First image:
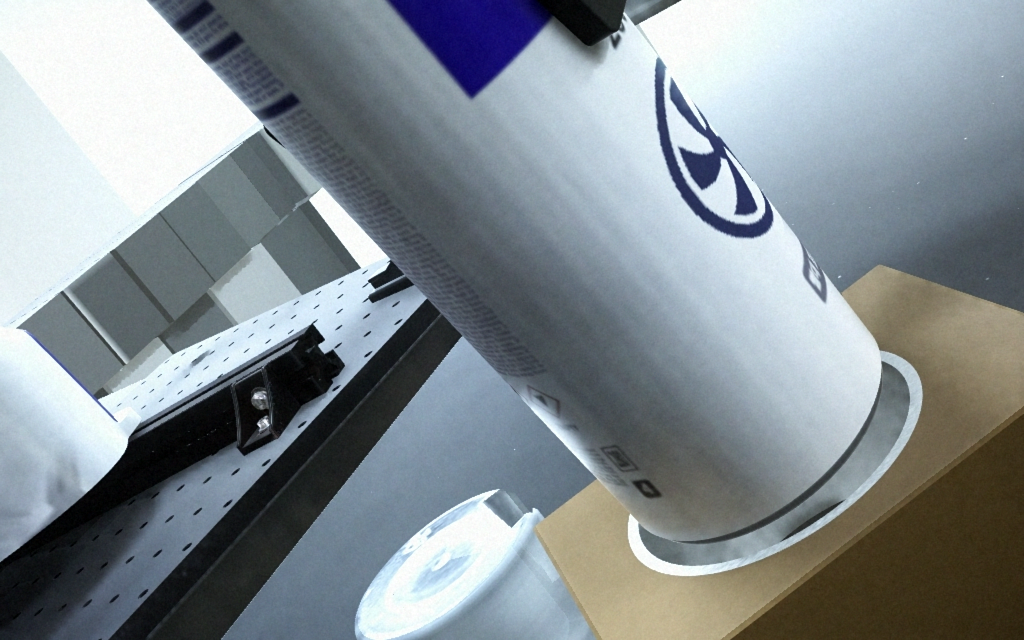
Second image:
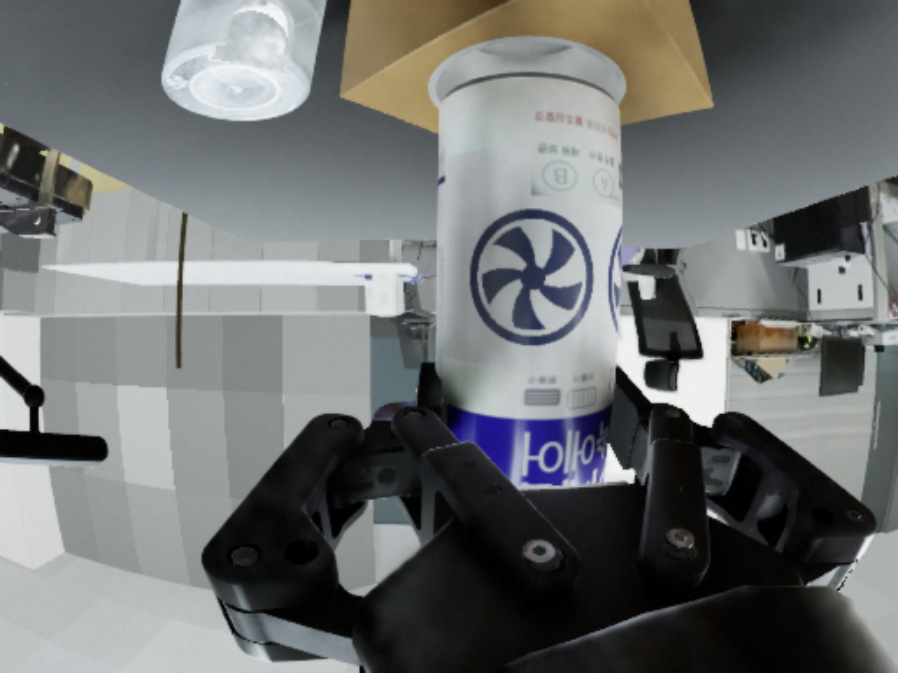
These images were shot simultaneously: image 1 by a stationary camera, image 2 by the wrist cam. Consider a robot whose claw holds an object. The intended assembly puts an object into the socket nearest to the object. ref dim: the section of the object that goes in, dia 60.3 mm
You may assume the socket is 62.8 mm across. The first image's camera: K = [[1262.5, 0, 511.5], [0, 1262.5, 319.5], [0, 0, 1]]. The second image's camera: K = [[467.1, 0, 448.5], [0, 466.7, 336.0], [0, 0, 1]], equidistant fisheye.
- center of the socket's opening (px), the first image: (767, 455)
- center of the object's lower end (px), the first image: (755, 431)
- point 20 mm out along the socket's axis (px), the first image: (716, 381)
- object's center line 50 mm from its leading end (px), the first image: (609, 259)
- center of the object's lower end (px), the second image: (529, 104)
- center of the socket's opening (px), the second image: (527, 92)
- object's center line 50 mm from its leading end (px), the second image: (529, 249)
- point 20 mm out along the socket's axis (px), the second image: (530, 143)
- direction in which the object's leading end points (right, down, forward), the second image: [0.02, -0.99, -0.14]
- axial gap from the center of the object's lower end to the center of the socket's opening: 5.6 mm
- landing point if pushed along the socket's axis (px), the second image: (528, 91)
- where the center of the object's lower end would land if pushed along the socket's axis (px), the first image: (769, 451)

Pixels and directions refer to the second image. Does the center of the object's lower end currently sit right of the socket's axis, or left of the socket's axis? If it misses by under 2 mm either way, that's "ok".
ok

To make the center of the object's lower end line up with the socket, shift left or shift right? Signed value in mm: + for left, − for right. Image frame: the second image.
0.4

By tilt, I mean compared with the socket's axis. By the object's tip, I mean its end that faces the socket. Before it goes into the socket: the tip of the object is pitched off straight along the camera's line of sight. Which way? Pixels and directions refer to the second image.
Toward the lens

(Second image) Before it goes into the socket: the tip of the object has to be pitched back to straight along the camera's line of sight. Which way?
Away from the lens

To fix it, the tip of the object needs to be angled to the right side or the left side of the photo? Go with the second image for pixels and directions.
It needs to be angled to the left side.

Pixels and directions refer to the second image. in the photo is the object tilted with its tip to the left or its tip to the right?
right

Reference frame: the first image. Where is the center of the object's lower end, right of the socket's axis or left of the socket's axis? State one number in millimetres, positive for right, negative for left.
0.8

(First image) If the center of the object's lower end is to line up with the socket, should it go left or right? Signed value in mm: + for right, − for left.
-0.8
